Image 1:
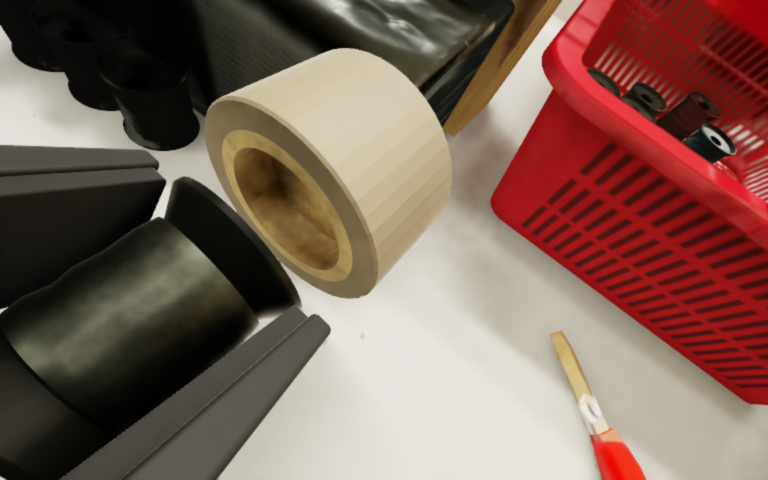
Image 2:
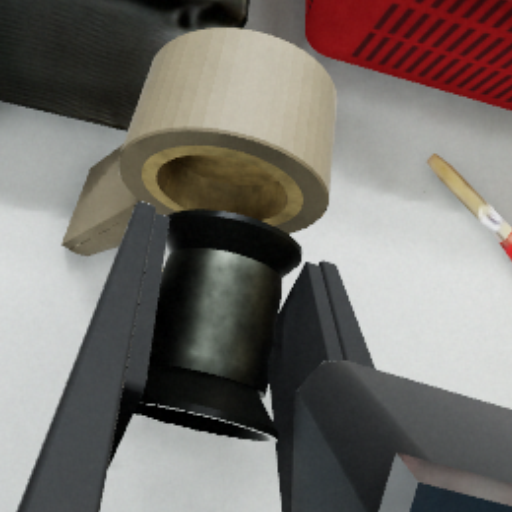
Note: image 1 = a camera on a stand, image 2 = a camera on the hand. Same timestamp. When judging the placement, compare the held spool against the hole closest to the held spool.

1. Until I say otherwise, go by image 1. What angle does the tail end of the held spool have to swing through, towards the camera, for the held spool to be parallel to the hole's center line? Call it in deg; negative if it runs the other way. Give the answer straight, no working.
3
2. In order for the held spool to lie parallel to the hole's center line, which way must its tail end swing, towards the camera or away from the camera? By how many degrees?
Towards, 3°
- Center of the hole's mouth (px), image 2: (221, 191)
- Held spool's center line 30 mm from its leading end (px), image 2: (197, 397)
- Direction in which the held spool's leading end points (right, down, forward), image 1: [0.61, -0.61, 0.50]
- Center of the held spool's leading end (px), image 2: (230, 241)
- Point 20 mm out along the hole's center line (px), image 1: (204, 273)
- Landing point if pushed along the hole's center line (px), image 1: (297, 208)
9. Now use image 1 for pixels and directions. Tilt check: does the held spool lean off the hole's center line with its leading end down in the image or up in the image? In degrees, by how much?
Up, 1°
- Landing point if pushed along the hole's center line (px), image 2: (241, 184)
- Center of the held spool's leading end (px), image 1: (240, 250)
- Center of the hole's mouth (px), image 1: (284, 214)
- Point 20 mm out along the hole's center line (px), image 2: (203, 273)
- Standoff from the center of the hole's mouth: 14.1 mm
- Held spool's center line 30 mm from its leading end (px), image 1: (61, 387)
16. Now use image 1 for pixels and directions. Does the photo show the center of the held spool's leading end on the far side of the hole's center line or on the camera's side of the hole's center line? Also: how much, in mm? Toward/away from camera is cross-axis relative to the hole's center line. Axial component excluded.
Camera's side, 6.9 mm
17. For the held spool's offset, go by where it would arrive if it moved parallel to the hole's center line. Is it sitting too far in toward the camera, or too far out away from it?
Too far in toward the camera
